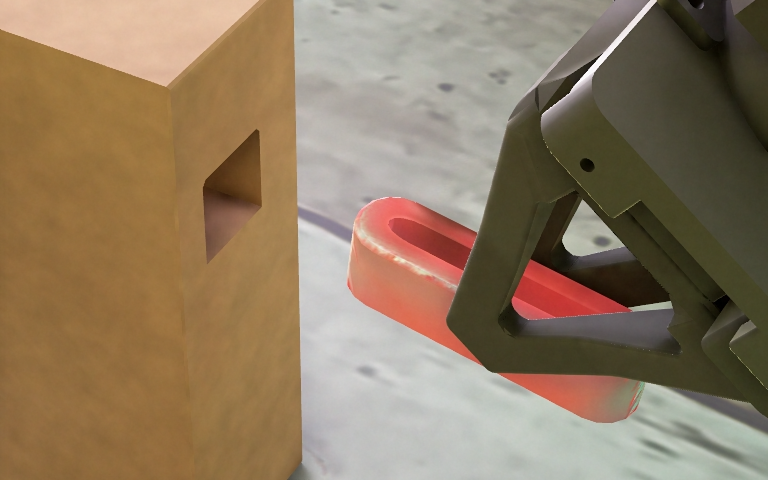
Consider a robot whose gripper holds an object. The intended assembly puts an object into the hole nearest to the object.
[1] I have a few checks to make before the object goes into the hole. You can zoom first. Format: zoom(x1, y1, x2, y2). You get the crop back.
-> zoom(150, 0, 530, 380)
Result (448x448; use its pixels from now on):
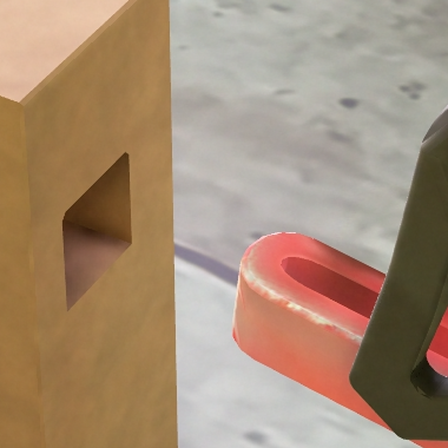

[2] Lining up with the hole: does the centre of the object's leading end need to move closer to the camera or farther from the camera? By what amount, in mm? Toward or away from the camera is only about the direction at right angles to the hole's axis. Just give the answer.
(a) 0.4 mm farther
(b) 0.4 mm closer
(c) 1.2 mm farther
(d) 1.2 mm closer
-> c

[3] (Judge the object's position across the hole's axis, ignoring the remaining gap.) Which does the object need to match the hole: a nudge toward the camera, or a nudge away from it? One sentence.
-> It needs a nudge away from the camera.

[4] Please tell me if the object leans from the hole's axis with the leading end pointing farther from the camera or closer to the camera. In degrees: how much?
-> closer, 4.8°

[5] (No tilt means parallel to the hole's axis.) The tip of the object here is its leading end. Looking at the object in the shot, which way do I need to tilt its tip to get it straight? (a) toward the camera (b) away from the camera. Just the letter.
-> b

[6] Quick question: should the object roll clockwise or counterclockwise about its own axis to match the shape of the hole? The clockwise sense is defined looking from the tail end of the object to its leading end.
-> clockwise

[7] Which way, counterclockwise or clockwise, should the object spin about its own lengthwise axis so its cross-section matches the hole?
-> clockwise

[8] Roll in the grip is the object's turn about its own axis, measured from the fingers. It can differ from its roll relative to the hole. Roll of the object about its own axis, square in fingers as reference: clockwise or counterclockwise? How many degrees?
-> counterclockwise, 3.6°

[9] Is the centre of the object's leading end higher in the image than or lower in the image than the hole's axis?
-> higher

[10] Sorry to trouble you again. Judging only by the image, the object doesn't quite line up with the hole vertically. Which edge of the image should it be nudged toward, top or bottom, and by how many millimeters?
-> Bottom, 1.1 mm

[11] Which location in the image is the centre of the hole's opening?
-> [97, 230]

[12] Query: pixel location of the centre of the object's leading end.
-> [244, 276]

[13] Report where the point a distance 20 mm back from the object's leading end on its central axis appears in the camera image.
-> [344, 327]

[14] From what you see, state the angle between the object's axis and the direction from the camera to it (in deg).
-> 72.9°

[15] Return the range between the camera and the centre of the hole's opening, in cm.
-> 45.4 cm

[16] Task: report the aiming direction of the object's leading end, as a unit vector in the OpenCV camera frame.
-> [-0.85, -0.44, 0.28]

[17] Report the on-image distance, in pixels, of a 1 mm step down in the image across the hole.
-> 5.7

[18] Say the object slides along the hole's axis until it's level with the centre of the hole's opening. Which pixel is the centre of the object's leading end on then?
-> [97, 223]
